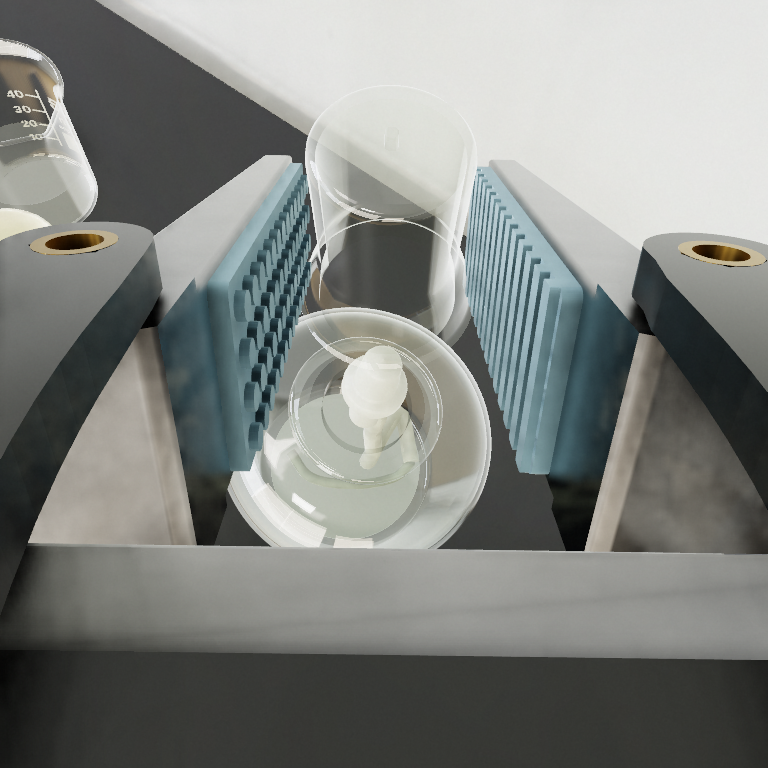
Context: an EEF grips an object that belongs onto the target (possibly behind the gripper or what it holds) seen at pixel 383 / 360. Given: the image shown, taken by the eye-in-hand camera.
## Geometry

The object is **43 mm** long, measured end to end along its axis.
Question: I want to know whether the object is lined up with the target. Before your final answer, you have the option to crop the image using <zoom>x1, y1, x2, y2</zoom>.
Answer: <zoom>300, 180, 540, 420</zoom>
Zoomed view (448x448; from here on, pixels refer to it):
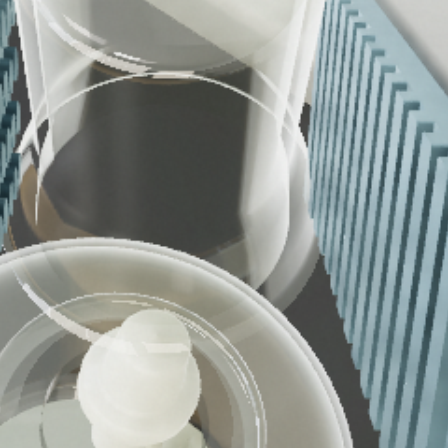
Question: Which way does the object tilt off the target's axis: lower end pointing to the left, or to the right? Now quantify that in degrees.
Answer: 7° right
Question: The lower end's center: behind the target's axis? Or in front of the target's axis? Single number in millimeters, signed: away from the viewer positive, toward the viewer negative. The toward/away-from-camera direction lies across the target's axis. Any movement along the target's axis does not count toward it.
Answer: -1
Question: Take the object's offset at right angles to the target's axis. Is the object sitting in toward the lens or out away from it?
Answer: in
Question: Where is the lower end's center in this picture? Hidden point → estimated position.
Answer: (162, 210)
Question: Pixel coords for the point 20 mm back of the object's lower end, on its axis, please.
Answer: (165, 98)
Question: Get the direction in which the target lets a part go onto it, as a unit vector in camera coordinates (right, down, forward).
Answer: [-0.15, 0.37, 0.92]
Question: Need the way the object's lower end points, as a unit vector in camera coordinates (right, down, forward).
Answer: [-0.01, 0.37, 0.93]
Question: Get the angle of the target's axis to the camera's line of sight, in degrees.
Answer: 25
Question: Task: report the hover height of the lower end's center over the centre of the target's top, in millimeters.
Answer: 33
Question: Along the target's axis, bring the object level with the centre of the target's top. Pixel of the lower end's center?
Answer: (125, 335)
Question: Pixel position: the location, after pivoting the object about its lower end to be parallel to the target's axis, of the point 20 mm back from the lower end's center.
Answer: (195, 99)
